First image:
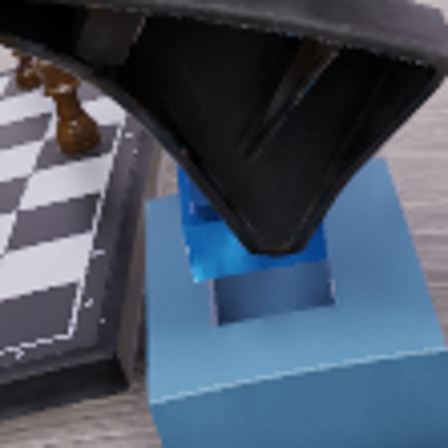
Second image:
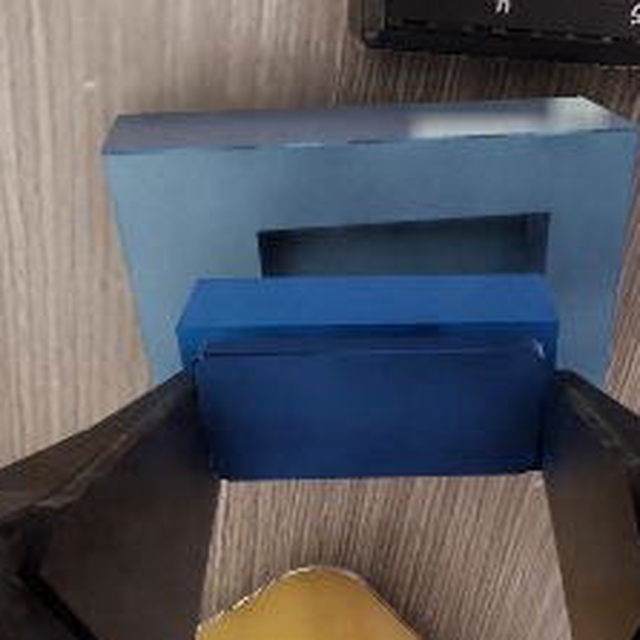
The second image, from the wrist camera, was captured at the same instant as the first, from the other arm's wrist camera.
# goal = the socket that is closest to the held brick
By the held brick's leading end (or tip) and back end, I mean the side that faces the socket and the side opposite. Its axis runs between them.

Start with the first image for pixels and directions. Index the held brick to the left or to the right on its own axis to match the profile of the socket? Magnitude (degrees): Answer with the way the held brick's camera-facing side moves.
0°

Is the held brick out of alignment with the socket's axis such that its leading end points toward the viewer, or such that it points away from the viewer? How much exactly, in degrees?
11° away

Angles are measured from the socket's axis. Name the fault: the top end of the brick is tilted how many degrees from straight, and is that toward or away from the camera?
11 degrees toward the camera

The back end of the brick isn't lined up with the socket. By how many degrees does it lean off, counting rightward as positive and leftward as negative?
+2°

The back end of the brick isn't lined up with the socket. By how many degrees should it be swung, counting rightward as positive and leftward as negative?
-2°

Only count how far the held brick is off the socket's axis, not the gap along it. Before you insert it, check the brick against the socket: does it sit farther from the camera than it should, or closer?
Closer

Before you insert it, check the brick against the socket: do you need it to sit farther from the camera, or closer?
Farther
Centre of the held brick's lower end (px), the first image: [248, 194]
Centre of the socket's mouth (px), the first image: [265, 255]
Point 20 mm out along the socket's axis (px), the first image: [254, 199]
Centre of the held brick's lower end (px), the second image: [375, 351]
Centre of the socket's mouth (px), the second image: [409, 292]
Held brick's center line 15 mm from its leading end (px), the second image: [373, 391]
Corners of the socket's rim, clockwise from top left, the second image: [256, 231], [550, 211], [538, 344], [273, 371]
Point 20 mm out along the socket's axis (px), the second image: [428, 329]
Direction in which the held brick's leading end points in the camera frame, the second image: [-0.04, -0.59, 0.80]
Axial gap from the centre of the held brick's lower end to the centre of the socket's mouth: 29.2 mm
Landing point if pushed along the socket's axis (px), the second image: [354, 294]
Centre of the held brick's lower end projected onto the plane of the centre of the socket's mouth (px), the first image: [265, 277]
